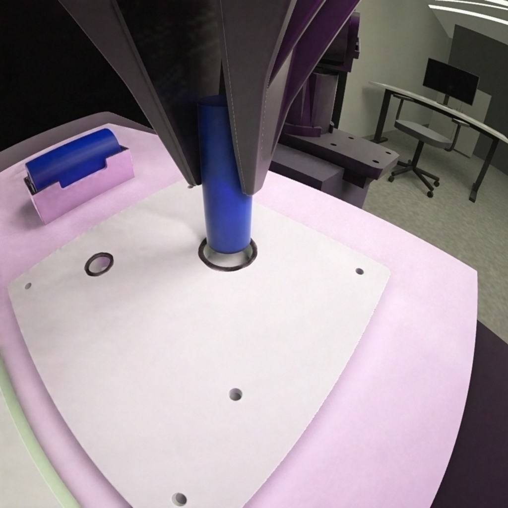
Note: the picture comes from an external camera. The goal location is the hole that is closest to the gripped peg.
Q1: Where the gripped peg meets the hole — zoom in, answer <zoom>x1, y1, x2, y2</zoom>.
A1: <zoom>110, 50, 350, 290</zoom>
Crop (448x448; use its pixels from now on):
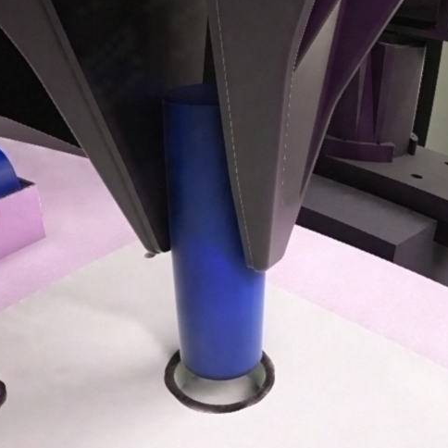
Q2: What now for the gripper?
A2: Move the gripped peg 2 mm towards the camera. Then push it straight in.
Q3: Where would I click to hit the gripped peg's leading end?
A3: (221,354)
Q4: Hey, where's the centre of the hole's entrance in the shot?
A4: (219,371)
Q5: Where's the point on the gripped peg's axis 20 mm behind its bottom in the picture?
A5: (219,266)
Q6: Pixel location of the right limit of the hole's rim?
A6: (266,370)
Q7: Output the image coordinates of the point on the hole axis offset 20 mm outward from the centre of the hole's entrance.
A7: (218,284)
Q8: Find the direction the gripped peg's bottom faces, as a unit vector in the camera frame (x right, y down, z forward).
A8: [-0.04, 0.72, 0.70]
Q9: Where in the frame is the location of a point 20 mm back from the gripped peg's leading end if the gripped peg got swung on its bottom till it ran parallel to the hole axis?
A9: (220,265)
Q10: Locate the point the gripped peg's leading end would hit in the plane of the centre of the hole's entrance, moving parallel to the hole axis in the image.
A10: (221,364)
